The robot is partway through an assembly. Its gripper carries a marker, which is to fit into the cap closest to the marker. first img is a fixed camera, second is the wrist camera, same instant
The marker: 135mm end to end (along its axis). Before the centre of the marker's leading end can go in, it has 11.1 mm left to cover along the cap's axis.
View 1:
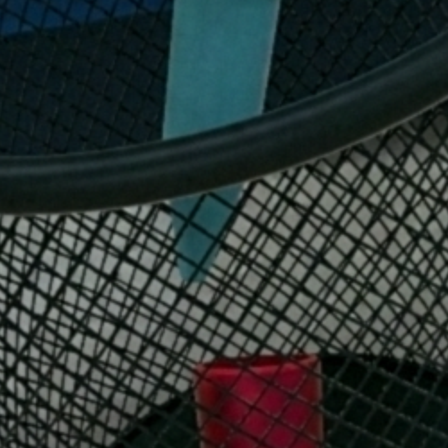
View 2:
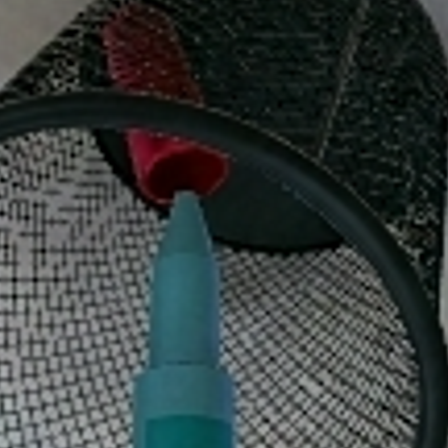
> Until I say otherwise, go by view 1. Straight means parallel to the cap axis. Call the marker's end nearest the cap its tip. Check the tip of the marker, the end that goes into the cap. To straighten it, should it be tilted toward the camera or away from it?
Toward the camera

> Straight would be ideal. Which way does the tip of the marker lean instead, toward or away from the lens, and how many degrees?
Away from the lens, 10°

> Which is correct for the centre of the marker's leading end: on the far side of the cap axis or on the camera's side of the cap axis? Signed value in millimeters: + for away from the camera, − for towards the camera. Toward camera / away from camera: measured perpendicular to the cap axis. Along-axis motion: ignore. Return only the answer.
-6

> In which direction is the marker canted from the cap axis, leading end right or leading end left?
Left

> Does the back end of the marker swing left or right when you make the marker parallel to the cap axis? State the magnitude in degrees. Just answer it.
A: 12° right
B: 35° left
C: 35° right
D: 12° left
D

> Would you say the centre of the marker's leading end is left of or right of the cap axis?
Left

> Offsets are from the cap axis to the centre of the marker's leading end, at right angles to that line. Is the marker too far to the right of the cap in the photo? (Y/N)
N
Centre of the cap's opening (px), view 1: [255, 361]
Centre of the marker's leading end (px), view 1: [192, 280]
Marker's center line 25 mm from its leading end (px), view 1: [218, 68]
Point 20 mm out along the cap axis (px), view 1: [243, 201]
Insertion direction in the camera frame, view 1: [0.08, 0.97, 0.23]
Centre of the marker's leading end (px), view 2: [186, 193]
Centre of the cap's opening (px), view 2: [184, 176]
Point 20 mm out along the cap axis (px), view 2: [211, 260]
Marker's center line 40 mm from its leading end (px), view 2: [184, 408]
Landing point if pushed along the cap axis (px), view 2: [171, 147]
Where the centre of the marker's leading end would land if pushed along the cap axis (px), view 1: [200, 370]

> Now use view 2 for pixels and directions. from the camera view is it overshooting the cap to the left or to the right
to the left

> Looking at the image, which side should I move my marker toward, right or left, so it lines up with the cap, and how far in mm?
Right, 1 mm

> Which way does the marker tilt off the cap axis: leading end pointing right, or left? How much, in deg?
Right, 15°

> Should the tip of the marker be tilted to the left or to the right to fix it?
The tip should be tilted to the left.
